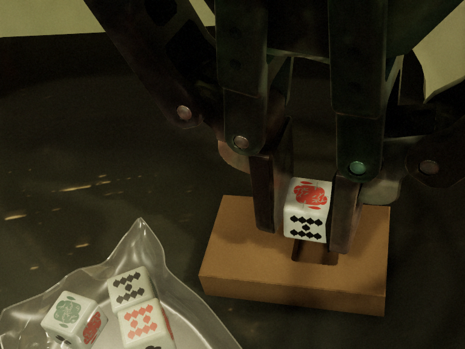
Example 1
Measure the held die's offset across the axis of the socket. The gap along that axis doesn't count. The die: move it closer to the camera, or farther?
Farther
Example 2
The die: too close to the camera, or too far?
Too close
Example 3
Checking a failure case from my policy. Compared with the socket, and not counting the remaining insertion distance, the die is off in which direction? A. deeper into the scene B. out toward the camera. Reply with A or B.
B
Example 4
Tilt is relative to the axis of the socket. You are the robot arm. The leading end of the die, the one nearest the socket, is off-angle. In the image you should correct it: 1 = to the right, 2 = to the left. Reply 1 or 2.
1
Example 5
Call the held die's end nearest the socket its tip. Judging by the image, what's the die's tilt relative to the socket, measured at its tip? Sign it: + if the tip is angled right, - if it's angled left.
-4.5°
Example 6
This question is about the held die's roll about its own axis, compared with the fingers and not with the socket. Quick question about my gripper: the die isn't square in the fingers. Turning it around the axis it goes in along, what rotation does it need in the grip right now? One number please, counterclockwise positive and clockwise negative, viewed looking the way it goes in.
-9.7°
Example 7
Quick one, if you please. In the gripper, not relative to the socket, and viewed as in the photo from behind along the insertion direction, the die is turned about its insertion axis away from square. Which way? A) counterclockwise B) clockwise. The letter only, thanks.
A
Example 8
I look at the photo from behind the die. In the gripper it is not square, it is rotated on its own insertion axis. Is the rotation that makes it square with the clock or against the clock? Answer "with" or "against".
with
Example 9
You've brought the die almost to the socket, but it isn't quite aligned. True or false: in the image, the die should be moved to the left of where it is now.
False
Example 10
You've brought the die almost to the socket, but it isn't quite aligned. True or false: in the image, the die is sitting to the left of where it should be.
True
